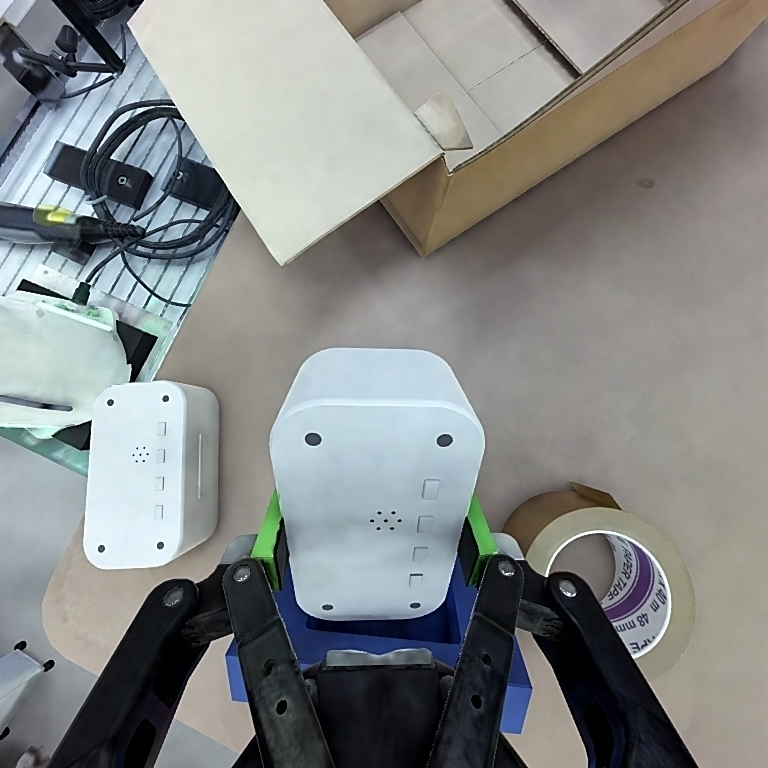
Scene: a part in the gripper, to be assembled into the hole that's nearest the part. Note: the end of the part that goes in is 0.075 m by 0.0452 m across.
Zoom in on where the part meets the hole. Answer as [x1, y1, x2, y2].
[190, 270, 650, 730]
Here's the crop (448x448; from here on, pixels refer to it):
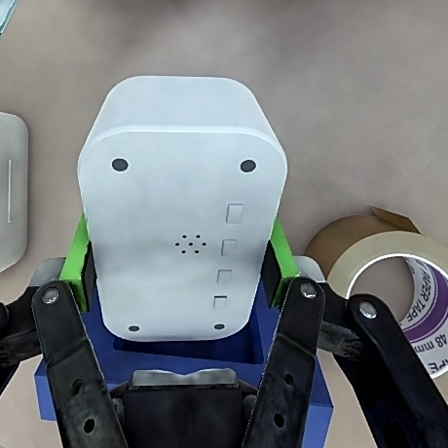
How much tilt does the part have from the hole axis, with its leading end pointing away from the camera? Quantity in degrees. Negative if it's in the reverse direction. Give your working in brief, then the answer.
Leading end at (176, 298)
50 mm back along its center line: (178, 244)
If it were straight, that would be at (178, 229)
The difference has a component of 13.5 px nearer to the camera
At about 1.28 px/mm, that's 13.5 / 1.28 = 10.5 mm
Its tail end leans asin(10.5 / 50) = 12° that way, so its leading end points further from the camera
Answer: 12
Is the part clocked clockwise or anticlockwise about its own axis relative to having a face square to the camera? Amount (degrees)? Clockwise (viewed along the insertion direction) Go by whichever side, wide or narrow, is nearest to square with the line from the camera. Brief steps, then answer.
Across its leading end, its midline runs from (135, 299) to (215, 298)
Square to the camera, that would run from (136, 297) to (216, 300)
So it's rolled about 3° anticlockwise
Answer: 3° anticlockwise
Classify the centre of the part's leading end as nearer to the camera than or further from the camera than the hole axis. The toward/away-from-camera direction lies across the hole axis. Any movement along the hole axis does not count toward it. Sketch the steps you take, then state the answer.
Leading end at (176, 298), hole at (190, 311)
Gap along the axis ≈ 7.4 mm
Pushed straight in, it lands at (175, 308)
Its miss has a component of 2.9 px further from the camera
Scale that way ≈ 1.52 px/mm
Offset = 2.9 / 1.52 = 1.9 mm
Answer: Further
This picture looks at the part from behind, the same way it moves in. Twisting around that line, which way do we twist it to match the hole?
Clockwise.
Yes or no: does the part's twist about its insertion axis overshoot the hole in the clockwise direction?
No
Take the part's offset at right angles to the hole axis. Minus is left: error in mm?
-8.8 mm
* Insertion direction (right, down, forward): [-0.04, 0.96, 0.28]
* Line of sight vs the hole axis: 39°
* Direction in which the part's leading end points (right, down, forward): [-0.04, 0.88, 0.48]
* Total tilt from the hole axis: 12°
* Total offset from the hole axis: 9.0 mm
